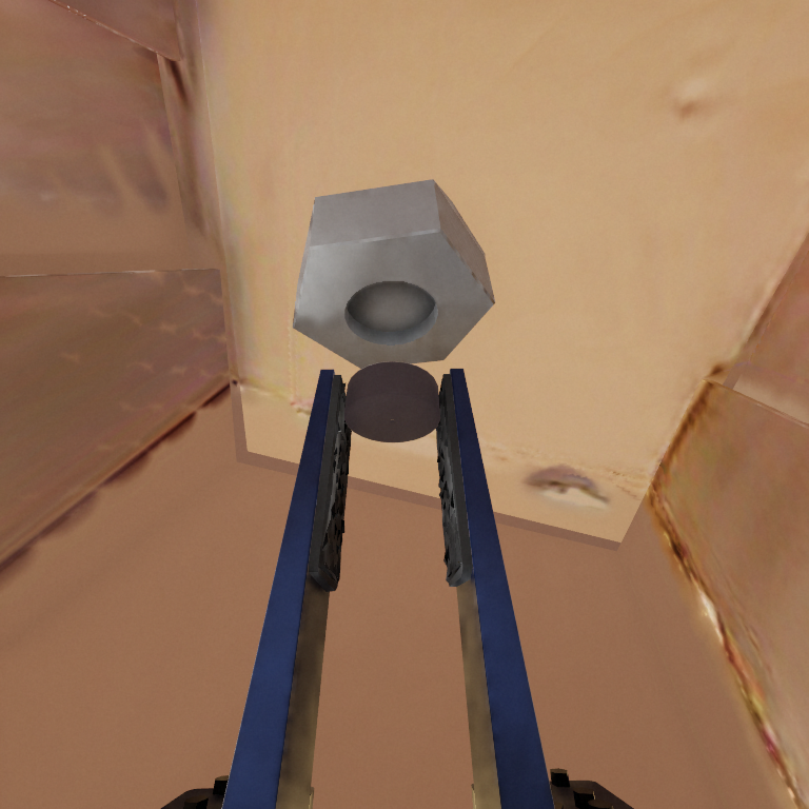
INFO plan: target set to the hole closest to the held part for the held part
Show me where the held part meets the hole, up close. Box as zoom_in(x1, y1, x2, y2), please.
zoom_in(230, 220, 490, 480)
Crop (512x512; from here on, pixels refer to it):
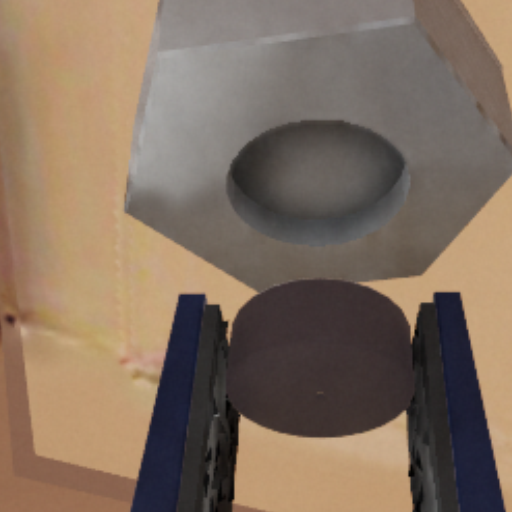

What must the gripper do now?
Swing the held part's rear end 3° right and 7° away from the camera, pivoting on its leading end. Then slide it straight in.
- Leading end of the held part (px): (321, 335)
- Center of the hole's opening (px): (318, 190)
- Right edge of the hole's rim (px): (409, 186)
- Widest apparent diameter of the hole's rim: 184 px
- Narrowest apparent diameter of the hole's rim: 127 px
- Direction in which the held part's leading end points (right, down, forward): [-0.01, -0.83, 0.56]

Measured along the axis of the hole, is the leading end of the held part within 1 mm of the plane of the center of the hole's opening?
No
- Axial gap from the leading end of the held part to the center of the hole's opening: 29.7 mm
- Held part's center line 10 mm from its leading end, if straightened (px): (324, 393)
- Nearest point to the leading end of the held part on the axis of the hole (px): (325, 336)
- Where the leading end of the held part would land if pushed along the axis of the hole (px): (315, 189)
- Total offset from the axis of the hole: 0.7 mm
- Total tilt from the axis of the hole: 7°
